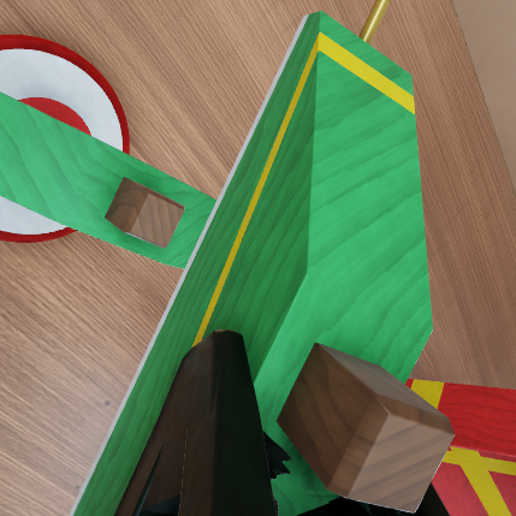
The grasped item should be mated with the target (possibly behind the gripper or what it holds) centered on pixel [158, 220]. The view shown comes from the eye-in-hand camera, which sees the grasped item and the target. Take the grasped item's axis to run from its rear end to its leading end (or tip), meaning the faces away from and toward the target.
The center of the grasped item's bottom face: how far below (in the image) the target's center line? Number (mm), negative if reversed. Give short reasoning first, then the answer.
Leading end at (231, 295), target at (158, 220)
Gap along the axis ≈ 37.6 mm
Pushed straight on, it lands at (169, 252)
Its miss has a component of 33.2 px down in the image
Scale that way ≈ 3.35 px/mm
Offset = 33.2 / 3.35 = 9.9 mm
=> +9.9
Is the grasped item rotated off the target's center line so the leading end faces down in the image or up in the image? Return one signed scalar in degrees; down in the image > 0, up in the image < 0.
+3
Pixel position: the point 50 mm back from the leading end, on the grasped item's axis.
(329, 393)
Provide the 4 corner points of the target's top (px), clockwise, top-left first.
(149, 190), (187, 209), (167, 249), (128, 233)
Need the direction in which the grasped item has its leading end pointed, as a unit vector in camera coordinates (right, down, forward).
[-0.38, -0.25, 0.89]
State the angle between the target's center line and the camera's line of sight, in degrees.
26°
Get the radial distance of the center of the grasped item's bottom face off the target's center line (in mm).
10.2 mm
